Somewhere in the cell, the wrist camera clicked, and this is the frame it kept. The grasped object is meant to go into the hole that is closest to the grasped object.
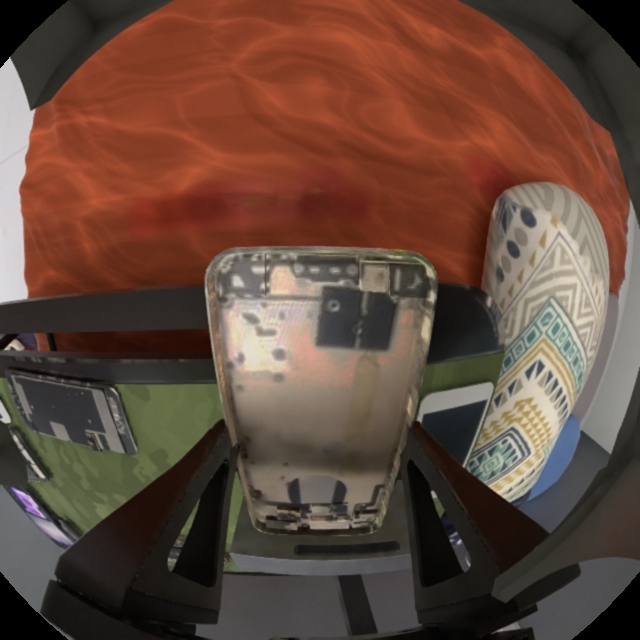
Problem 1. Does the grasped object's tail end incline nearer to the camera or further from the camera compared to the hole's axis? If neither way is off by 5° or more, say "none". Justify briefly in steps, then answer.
Leading end at [316, 531]
50 mm back along its center line: [318, 477]
If it were straight, that would be at [317, 476]
The difference has a component of 1.4 px nearer to the camera
At about 1.81 px/mm, that's 1.4 / 1.81 = 0.8 mm
Its tail end leans asin(0.8 / 50) = 1° that way, so its leading end points further from the camera
Final answer: none
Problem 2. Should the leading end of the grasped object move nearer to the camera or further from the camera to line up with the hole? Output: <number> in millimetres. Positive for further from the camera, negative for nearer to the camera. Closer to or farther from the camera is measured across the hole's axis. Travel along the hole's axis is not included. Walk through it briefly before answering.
Leading end at [316, 531], hole at [347, 549]
Gap along the axis ≈ 32.9 mm
Pushed straight in, it lands at [316, 554]
Its miss has a component of 7.6 px nearer to the camera
Scale that way ≈ 1.33 px/mm
Offset = 7.6 / 1.33 = 5.7 mm
Final answer: 5.7
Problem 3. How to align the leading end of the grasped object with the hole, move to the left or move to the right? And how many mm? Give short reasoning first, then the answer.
Leading end at [316, 531], hole at [347, 549]
Gap along the axis ≈ 32.9 mm
Pushed straight in, it lands at [316, 554]
Its miss has a component of 30.2 px to the left
Scale that way ≈ 1.63 px/mm
Offset = 30.2 / 1.63 = 18.5 mm
Final answer: Right, 18.5 mm
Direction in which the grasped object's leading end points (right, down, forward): [-0.02, 0.94, 0.33]
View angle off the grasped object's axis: 27°
